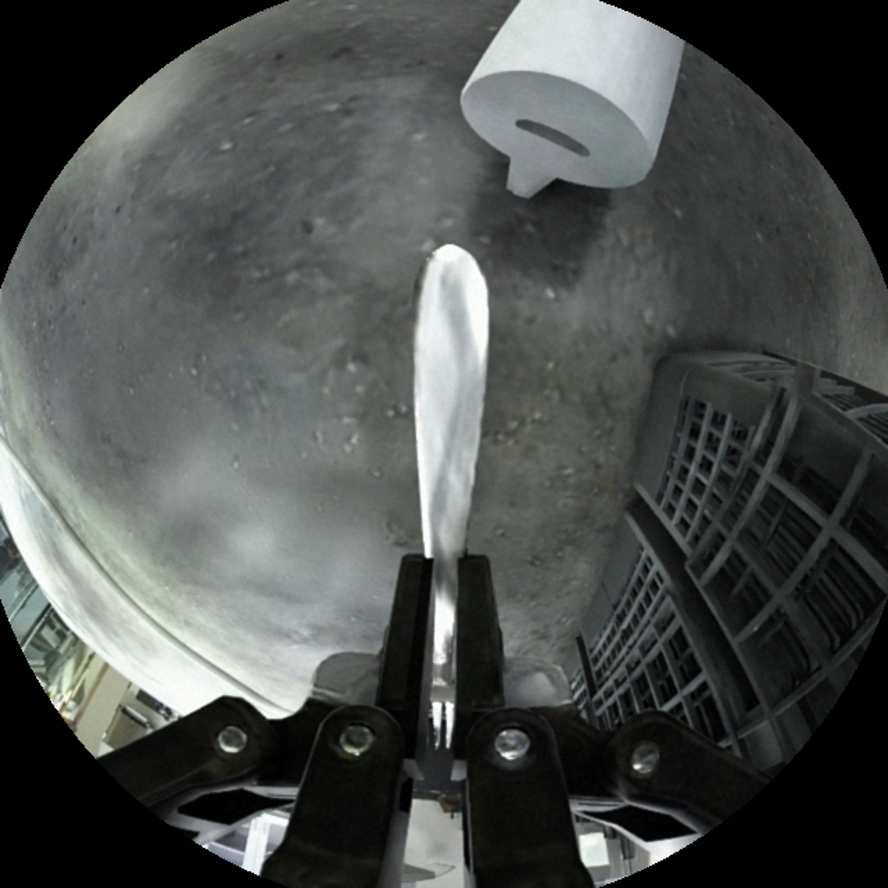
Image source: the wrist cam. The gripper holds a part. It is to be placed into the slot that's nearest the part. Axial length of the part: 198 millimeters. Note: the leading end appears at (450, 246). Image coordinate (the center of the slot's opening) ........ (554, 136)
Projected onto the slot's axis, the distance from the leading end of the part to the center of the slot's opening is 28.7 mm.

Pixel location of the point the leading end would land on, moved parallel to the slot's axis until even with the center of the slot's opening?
(511, 110)
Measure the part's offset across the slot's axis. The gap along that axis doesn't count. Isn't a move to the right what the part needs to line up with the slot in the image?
Yes
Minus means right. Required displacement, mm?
-8.3 mm
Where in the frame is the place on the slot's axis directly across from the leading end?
(498, 267)
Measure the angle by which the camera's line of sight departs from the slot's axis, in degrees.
56°
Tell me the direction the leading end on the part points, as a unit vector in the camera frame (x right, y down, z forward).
[0.01, -0.90, -0.43]
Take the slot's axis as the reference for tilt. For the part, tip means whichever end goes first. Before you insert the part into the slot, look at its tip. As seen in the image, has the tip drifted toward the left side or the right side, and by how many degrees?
The left side, 20 degrees
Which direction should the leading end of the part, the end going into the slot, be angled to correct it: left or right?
right
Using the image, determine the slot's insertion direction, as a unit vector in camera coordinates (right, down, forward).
[0.35, -0.84, -0.41]
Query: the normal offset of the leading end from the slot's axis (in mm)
8.7 mm
